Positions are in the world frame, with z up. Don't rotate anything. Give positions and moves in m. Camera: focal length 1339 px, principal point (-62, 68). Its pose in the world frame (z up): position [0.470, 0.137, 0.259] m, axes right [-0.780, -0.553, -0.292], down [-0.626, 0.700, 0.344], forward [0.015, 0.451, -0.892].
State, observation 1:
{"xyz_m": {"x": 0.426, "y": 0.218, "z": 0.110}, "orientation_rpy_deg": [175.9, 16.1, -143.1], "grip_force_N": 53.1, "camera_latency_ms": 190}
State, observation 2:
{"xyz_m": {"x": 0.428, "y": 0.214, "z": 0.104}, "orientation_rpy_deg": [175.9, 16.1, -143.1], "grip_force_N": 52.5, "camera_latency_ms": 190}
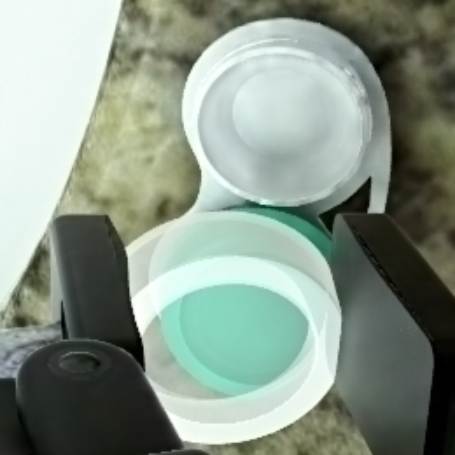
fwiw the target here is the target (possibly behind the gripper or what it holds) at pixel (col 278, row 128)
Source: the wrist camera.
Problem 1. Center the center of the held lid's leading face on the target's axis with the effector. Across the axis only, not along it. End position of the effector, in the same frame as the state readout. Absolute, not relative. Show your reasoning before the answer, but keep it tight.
Now at {"x": 0.428, "y": 0.214, "z": 0.104}
Move by {"x": 0.001, "y": -0.010, "z": 0.000}
x: 0.428 + 0.001 = 0.429
y: 0.214 - 0.010 = 0.204
z: 0.104 + 0.000 = 0.104
Final answer: {"x": 0.429, "y": 0.204, "z": 0.104}
